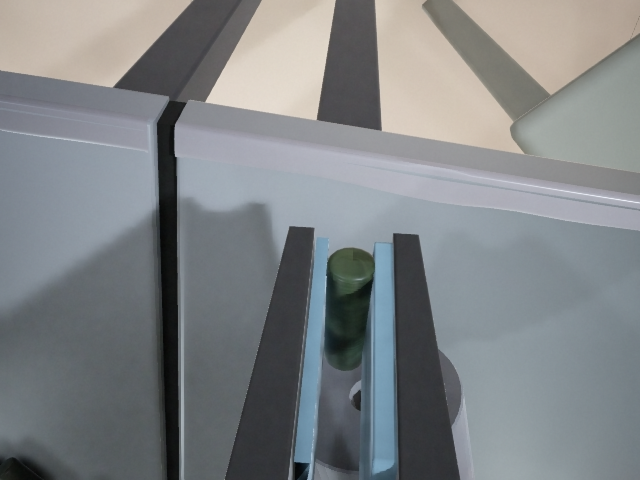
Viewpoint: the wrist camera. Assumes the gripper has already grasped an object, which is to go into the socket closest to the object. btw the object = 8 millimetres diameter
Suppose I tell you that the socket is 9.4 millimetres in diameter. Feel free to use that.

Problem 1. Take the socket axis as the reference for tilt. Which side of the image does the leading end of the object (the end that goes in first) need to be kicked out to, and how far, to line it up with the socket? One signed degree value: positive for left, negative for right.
-9°
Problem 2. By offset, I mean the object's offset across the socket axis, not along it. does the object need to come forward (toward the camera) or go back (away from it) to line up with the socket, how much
forward, 3 mm
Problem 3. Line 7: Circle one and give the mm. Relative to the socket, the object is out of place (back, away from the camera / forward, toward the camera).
Back, away from the camera, 3 mm
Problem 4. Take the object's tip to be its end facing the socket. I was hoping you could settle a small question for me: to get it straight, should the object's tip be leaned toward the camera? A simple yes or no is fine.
Yes
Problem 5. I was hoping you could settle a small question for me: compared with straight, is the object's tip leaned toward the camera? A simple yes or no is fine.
No
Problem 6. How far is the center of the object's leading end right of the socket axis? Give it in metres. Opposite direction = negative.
-0.004
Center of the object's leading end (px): [344, 355]
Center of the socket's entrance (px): [372, 393]
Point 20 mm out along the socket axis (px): [353, 321]
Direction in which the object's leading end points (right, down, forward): [-0.01, 0.59, 0.81]
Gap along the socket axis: 0.009 m
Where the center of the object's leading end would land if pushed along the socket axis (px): [352, 385]
